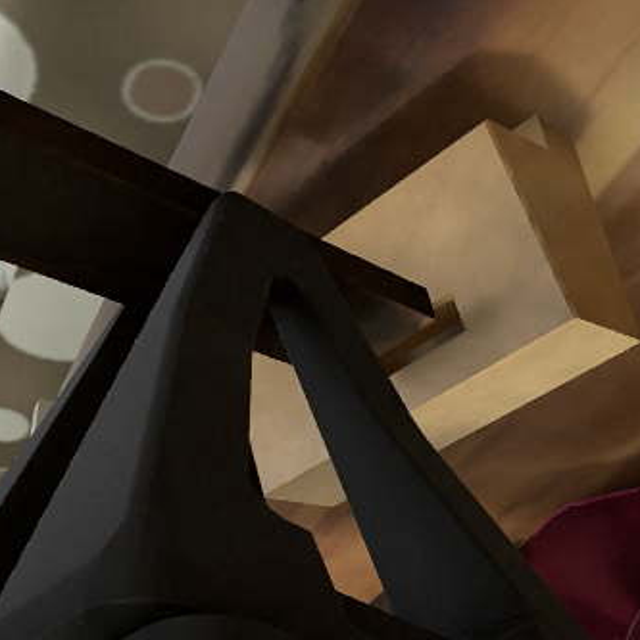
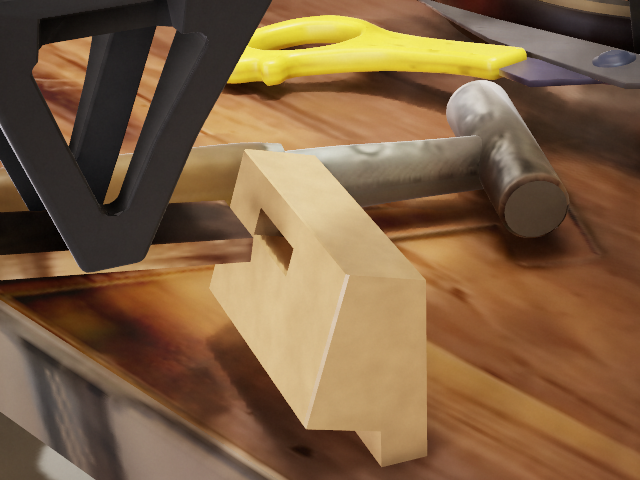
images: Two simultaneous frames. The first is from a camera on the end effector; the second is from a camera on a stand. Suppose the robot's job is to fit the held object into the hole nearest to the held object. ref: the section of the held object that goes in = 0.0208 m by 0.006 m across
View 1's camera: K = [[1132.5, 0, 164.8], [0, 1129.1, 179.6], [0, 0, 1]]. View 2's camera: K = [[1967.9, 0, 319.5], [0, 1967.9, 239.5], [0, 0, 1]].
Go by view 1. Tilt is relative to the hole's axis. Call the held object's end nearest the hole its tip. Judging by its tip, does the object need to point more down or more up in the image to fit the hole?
up
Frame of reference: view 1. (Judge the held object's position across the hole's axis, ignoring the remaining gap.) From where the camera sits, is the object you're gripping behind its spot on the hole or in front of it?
In front
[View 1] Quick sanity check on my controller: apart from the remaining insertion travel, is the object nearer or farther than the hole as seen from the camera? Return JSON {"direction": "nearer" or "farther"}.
{"direction": "nearer"}
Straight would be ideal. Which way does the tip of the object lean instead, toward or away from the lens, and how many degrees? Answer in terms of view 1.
Toward the lens, 6°
